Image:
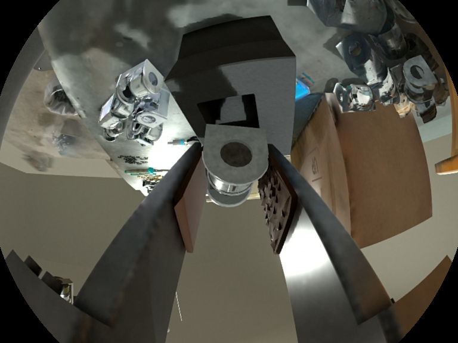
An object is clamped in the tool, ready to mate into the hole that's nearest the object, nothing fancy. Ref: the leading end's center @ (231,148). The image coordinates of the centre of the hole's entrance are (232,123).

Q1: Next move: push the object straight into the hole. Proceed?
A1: Not yet. Twist the object 19 degrees anticlockwise, as seen from its rear end. Then slide it straight in.
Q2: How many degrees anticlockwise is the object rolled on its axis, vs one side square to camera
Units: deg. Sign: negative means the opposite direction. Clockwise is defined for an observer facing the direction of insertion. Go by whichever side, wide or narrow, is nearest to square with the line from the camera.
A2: -6
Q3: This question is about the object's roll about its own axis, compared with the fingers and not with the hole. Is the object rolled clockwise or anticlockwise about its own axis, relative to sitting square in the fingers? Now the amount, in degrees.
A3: clockwise, 5 degrees
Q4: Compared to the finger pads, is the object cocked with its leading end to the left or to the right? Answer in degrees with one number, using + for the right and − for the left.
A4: 0
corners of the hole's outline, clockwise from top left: (196,103), (254,93), (261,139), (216,144)
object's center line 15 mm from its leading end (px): (231,172)
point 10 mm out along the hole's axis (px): (232,134)
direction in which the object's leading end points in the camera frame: [0.02, -0.89, 0.45]
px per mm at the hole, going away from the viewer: 1.1
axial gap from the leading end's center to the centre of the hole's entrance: 19 mm
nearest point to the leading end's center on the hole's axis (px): (231,147)
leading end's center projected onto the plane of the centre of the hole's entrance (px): (232,123)
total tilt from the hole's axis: 2 degrees
